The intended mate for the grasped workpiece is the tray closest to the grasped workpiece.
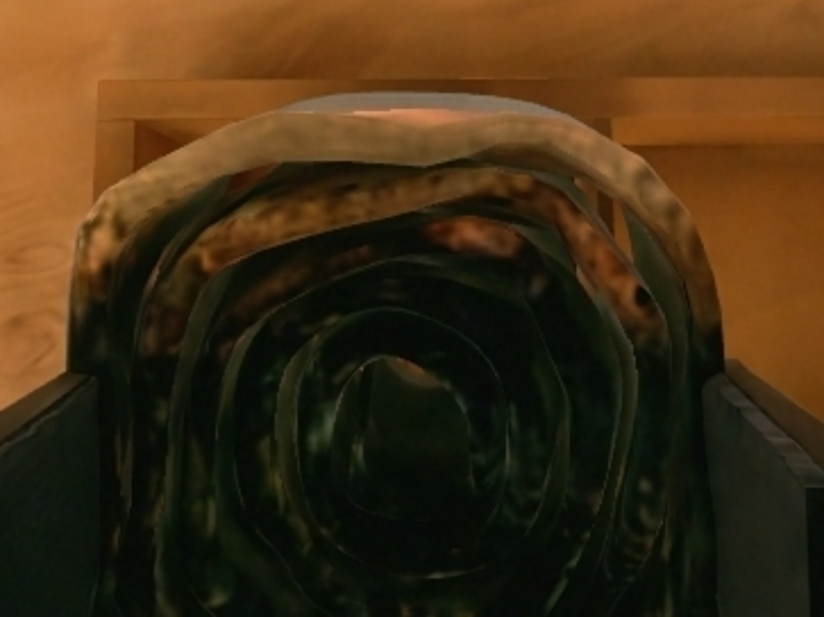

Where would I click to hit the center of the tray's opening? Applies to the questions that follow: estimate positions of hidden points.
[363, 352]

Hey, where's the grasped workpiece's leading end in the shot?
[426, 334]

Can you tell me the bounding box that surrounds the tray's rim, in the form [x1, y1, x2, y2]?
[114, 115, 609, 604]

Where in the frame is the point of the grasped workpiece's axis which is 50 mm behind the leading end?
[409, 444]

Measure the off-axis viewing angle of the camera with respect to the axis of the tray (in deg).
6°

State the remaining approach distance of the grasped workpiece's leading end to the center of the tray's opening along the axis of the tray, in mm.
Hard to tell when looking along the axis: probably 6 to 28 mm. A side view would settle it.

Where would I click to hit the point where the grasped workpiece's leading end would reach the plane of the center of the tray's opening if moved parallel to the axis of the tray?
[428, 331]

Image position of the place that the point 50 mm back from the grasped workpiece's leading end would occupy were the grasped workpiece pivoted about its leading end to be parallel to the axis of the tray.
[412, 352]

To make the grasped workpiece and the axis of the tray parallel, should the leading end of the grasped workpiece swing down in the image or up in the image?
Down

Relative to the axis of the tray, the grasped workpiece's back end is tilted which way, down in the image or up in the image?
Down

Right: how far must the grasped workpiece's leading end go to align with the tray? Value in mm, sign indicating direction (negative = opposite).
-11.0

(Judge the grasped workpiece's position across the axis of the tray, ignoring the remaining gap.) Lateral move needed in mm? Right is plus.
-11.0 mm

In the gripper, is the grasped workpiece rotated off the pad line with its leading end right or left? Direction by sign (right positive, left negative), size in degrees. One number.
1

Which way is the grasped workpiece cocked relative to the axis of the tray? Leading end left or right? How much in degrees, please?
0°

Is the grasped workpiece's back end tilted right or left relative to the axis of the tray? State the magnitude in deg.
0°

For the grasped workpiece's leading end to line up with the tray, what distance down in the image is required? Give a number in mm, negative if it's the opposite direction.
3.6

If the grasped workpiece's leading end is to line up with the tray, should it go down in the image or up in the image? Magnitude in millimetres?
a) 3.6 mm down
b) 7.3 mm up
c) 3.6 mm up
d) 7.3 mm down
a
